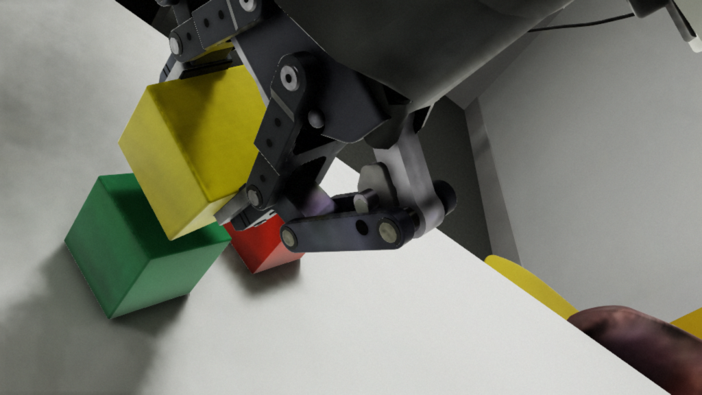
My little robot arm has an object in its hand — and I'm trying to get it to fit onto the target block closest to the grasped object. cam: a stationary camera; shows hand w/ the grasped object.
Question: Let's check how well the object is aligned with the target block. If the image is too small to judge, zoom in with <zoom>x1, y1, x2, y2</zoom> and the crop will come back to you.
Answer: <zoom>20, 40, 290, 310</zoom>
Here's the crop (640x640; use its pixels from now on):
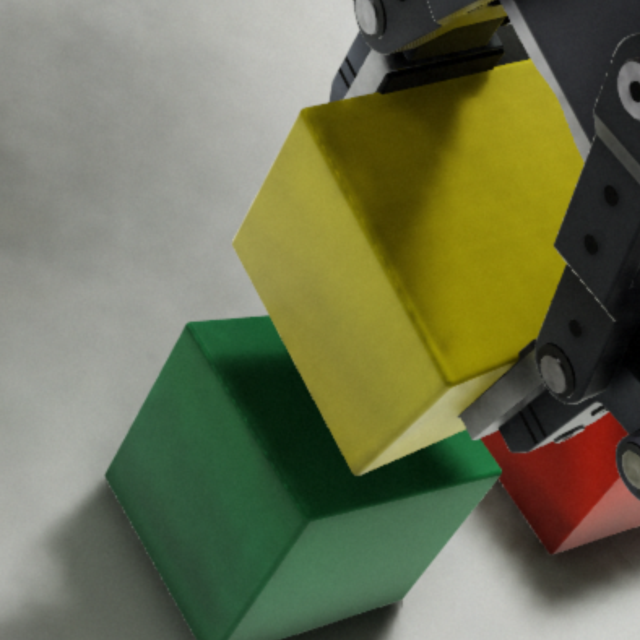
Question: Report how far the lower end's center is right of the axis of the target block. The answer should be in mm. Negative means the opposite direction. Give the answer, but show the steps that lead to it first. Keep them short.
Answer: Lower end at [408, 318], target block at [353, 400]
Gap along the axis ≈ 24.6 mm
Pushed straight on, it lands at [354, 399]
Its miss has a component of 0.3 px right
Scale that way ≈ 5.08 px/mm
Offset = 0.3 / 5.08 = 0.1 mm
=> +0.1
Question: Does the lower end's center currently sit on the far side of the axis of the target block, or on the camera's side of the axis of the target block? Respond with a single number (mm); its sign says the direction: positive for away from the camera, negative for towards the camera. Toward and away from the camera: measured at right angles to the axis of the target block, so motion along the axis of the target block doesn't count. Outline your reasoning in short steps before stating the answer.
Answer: Lower end at [408, 318], target block at [353, 400]
Gap along the axis ≈ 24.6 mm
Pushed straight on, it lands at [354, 399]
Its miss has a component of 1.1 px away from the camera
Scale that way ≈ 3.27 px/mm
Offset = 1.1 / 3.27 = 0.3 mm
=> +0.3
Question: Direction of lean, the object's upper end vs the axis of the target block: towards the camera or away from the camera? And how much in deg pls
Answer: 24° towards
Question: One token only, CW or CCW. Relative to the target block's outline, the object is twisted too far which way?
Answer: CCW
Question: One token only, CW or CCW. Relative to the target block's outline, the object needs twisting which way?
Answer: CW
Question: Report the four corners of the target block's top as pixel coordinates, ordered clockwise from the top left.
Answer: [183, 319], [391, 302], [506, 472], [307, 520]
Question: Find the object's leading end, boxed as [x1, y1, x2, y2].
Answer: [228, 178, 568, 479]
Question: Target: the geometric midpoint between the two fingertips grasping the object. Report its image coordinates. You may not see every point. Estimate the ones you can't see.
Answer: [439, 284]
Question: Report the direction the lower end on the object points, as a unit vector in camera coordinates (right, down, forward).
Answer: [-0.56, 0.35, 0.76]
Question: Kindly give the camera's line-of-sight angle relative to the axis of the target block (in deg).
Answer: 49
